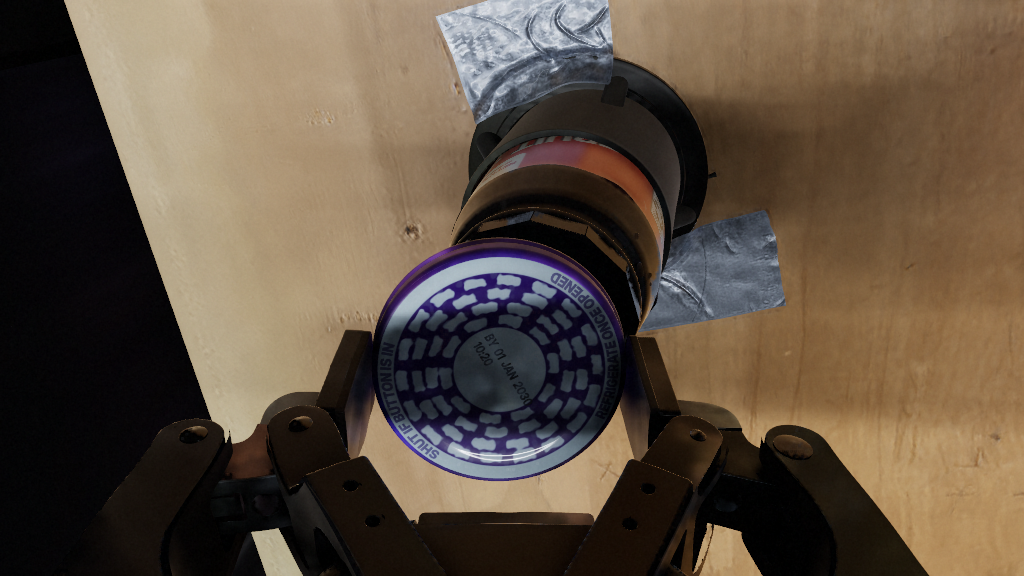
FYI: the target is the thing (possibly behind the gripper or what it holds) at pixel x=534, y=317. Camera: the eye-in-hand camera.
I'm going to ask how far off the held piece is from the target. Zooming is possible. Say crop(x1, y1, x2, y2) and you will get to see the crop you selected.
crop(290, 76, 790, 576)
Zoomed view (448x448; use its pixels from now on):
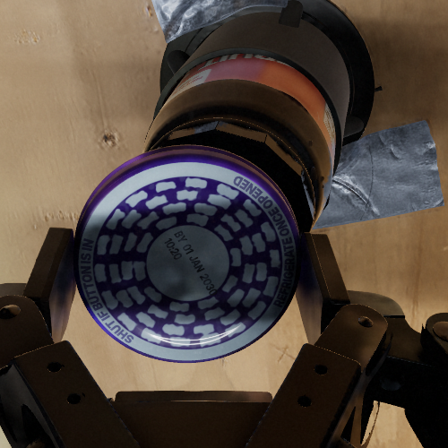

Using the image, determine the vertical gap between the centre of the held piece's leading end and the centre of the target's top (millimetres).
23.9

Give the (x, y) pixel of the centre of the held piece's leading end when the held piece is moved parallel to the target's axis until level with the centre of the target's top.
(202, 215)

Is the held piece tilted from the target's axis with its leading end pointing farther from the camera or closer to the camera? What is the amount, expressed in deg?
11° farther

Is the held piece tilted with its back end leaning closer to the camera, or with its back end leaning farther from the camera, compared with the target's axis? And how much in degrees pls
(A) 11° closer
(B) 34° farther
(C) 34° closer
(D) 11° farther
A

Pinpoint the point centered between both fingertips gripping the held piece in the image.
(187, 248)

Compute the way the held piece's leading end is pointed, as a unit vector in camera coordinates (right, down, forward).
[-0.03, -0.33, 0.94]

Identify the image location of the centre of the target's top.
(218, 216)

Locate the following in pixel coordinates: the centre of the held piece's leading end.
(187, 253)

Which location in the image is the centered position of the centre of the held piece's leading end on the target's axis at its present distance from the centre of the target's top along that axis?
(205, 254)
